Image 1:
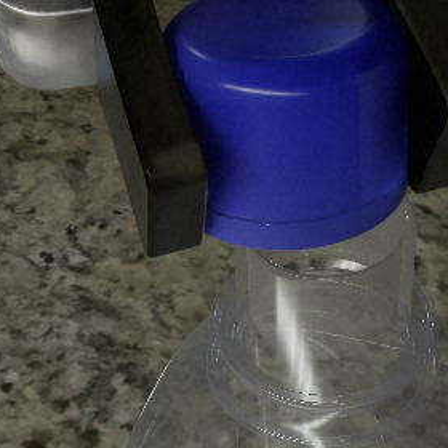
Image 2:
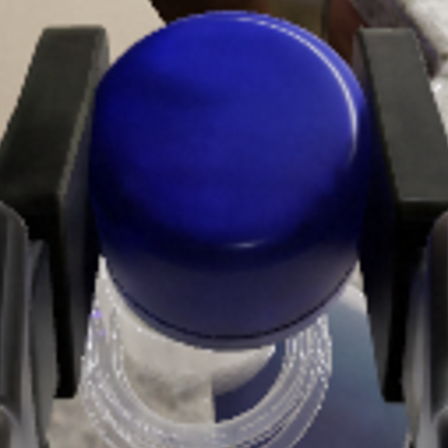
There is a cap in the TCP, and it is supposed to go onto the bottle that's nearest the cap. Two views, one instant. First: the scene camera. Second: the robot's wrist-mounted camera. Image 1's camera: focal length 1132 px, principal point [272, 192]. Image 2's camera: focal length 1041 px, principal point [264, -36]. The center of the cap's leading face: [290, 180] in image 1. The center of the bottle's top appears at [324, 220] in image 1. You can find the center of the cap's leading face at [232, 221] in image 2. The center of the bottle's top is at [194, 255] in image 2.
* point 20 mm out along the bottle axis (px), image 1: [325, 99]
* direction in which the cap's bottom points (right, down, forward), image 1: [0.06, 0.82, 0.56]
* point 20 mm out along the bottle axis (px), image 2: [185, 162]
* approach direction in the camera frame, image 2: [0.00, 0.71, 0.71]
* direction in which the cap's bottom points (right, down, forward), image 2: [0.00, 0.64, 0.77]
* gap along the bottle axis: 8.1 mm
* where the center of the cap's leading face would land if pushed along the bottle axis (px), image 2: [233, 257]
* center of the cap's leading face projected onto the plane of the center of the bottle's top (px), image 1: [290, 227]
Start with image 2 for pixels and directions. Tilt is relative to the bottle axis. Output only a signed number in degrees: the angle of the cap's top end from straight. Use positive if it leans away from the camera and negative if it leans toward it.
-5.2
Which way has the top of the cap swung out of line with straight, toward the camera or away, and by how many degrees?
Toward the camera, 5.2°
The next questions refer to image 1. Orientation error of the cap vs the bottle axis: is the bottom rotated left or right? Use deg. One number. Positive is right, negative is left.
2.1
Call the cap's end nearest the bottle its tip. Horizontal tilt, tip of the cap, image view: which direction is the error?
Right
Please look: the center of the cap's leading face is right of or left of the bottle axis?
left
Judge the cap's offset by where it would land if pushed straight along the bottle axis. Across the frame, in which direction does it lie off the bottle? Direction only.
left
